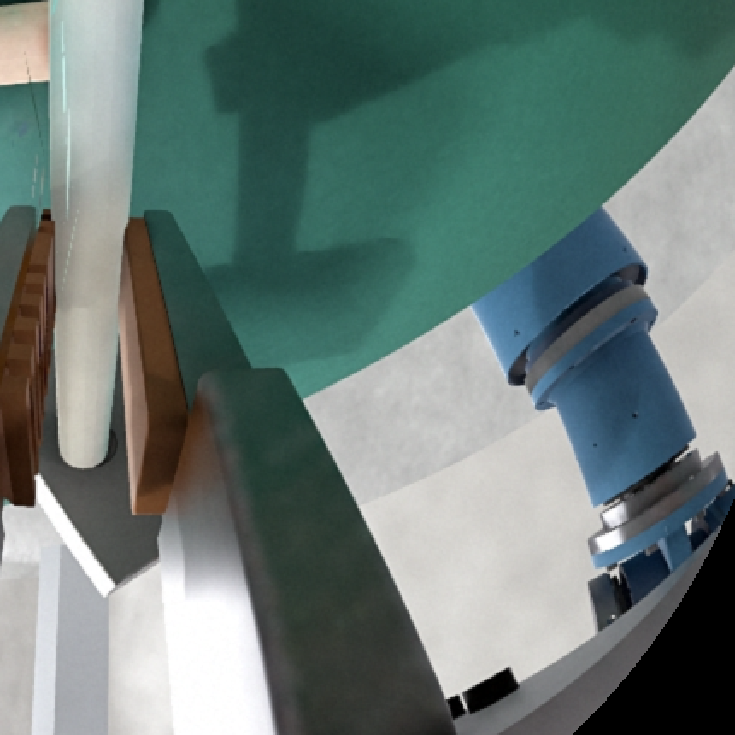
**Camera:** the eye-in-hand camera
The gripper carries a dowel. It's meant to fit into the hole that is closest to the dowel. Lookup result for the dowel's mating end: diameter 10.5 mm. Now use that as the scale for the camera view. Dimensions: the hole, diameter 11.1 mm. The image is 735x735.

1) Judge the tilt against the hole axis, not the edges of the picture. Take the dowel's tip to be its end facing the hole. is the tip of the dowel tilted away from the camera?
no
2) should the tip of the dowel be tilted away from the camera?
yes
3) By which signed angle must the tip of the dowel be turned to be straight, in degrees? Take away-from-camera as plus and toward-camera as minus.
+9°
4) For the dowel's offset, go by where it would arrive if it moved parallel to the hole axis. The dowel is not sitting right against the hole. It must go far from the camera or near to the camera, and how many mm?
Far from the camera, by 2.5 mm.
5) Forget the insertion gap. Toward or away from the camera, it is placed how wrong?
Too much toward the camera
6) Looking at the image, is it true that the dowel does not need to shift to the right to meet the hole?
No
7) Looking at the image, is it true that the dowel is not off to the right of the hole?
Yes
